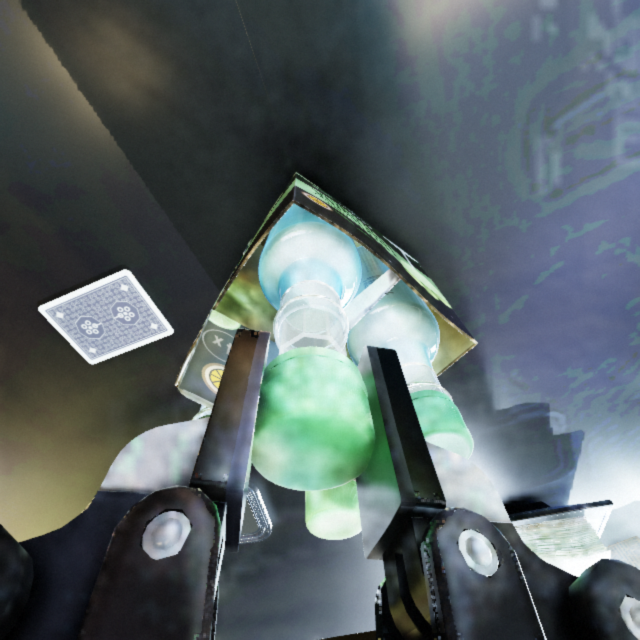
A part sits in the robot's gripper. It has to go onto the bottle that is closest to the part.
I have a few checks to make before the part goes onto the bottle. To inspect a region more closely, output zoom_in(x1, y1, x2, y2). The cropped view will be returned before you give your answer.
zoom_in(190, 250, 420, 480)
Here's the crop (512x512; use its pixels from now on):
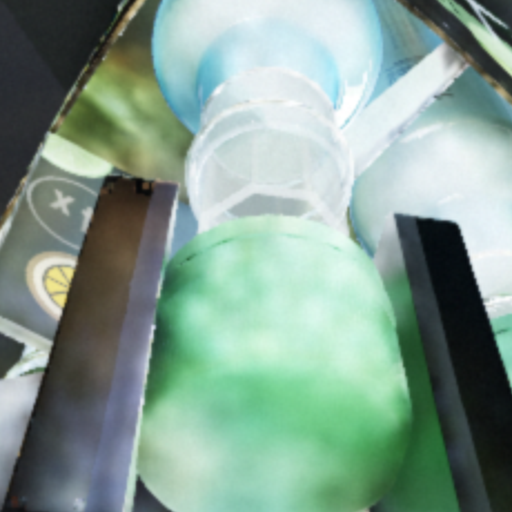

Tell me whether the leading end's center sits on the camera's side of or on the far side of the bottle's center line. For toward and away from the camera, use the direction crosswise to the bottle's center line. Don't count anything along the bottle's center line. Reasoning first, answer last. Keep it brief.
Leading end at [270, 308], bottle at [270, 249]
Gap along the axis ≈ 16.2 mm
Pushed straight on, it lands at [269, 222]
Its miss has a component of 27.0 px towards the camera
Scale that way ≈ 6.28 px/mm
Offset = 27.0 / 6.28 = 4.3 mm
=> camera's side

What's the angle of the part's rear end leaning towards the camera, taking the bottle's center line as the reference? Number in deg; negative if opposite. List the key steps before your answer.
If it were straight, the part would be seen about 42° from end-on
It's seen about 42° from end-on
Its rear end leans 42 - 42 = 0°
=> 0

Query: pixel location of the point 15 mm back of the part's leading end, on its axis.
[272, 421]

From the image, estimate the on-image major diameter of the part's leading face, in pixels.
231 px

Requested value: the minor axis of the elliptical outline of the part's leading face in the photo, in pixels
175 px

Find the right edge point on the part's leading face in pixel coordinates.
[385, 306]

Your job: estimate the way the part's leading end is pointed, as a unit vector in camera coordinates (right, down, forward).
[-0.03, -0.50, 0.86]

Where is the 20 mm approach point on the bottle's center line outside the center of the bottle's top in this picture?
[271, 363]

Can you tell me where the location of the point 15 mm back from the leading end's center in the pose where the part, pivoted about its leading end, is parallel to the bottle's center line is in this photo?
[271, 421]
